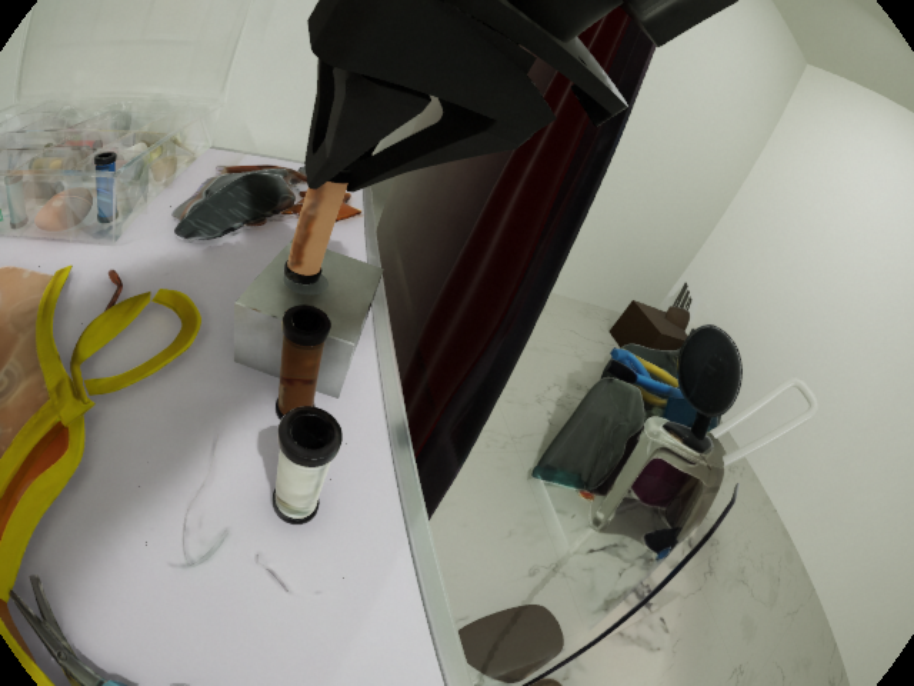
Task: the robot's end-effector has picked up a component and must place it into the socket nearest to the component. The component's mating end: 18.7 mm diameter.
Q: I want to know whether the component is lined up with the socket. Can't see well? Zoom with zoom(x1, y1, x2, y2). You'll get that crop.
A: zoom(190, 120, 390, 320)
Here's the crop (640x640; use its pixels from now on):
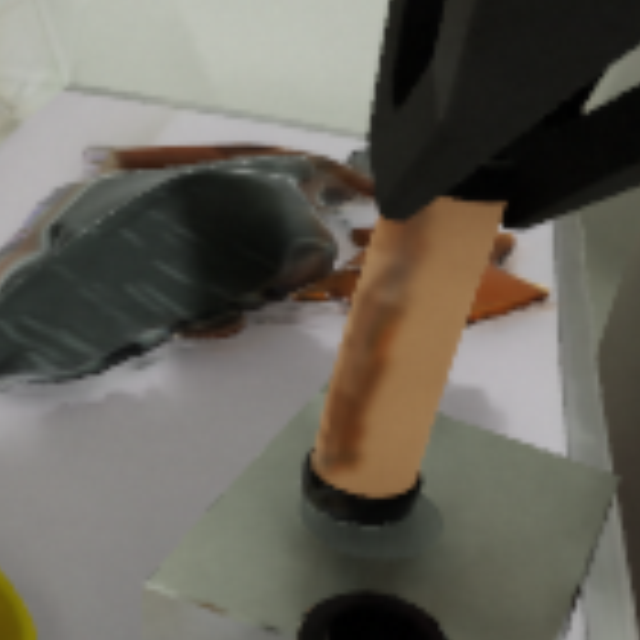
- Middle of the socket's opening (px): (371, 514)
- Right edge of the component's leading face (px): (416, 506)
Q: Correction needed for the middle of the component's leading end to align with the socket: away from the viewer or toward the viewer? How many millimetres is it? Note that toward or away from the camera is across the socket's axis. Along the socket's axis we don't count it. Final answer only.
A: 2.3 mm away
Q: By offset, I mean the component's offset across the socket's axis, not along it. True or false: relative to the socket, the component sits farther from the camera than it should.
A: False
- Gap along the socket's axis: 4.7 mm
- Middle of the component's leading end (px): (357, 494)
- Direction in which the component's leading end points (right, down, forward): [-0.40, 0.74, 0.54]
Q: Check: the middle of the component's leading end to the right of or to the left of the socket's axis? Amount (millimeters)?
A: 2.8 mm left
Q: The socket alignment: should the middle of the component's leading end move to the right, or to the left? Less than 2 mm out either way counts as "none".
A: Right
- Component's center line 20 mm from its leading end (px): (384, 377)
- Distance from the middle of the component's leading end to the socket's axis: 3.6 mm
